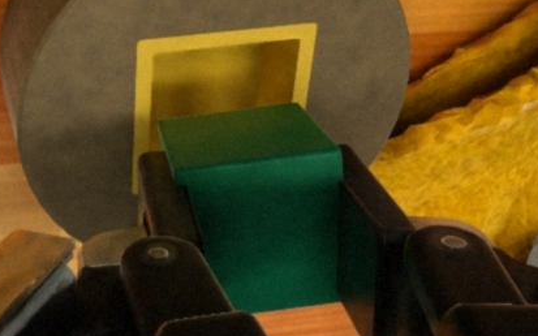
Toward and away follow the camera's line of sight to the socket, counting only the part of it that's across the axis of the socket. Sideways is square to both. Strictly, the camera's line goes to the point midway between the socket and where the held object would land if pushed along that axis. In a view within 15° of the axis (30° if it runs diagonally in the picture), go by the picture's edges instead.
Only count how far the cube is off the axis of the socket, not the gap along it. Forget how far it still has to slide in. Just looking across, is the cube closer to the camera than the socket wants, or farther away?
farther away

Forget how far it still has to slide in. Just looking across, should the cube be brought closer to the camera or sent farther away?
closer

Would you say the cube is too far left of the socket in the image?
Yes

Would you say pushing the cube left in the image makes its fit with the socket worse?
Yes

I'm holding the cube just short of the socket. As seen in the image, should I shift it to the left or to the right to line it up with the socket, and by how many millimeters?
To the right, 5.0 mm

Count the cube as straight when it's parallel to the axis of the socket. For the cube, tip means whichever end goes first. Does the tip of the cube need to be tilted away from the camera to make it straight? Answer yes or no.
no

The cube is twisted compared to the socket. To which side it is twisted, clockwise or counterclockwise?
Counterclockwise

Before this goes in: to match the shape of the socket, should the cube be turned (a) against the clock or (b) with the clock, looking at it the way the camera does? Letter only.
b
